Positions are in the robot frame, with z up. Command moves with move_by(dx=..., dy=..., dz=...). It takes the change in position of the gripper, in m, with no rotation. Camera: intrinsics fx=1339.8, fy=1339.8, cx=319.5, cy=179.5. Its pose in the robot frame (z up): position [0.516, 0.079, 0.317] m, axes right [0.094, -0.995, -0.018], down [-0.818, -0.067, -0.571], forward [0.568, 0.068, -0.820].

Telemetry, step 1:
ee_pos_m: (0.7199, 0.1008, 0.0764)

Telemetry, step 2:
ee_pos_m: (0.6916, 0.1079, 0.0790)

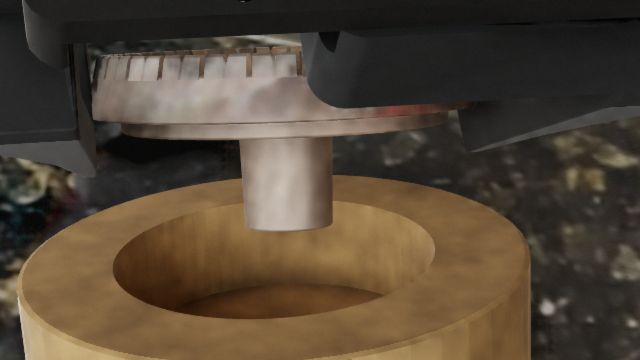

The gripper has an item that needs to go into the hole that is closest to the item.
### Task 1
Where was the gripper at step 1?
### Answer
(0.7199, 0.1008, 0.0764)

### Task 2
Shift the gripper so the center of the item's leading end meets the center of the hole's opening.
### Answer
move_by(dx=0.0021, dy=0.0043, dz=-0.0150)

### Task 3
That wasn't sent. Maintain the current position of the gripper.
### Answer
move_by(dx=0.0000, dy=0.0000, dz=0.0000)
